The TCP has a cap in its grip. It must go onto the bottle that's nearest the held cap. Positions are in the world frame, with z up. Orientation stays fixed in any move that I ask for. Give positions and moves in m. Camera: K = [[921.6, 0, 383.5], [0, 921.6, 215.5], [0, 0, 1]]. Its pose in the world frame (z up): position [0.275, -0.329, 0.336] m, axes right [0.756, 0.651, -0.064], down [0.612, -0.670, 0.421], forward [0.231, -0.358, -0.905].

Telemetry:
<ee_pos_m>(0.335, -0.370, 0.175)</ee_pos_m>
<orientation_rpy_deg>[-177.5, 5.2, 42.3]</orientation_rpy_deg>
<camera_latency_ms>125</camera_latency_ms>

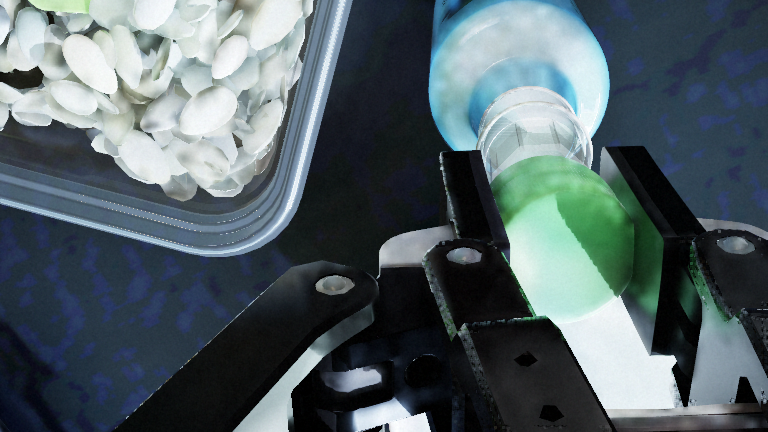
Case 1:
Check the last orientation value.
[-177.5, 5.2, 42.3]

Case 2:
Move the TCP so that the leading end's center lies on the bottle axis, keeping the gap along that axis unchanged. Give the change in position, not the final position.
(0.002, 0.000, 0.000)
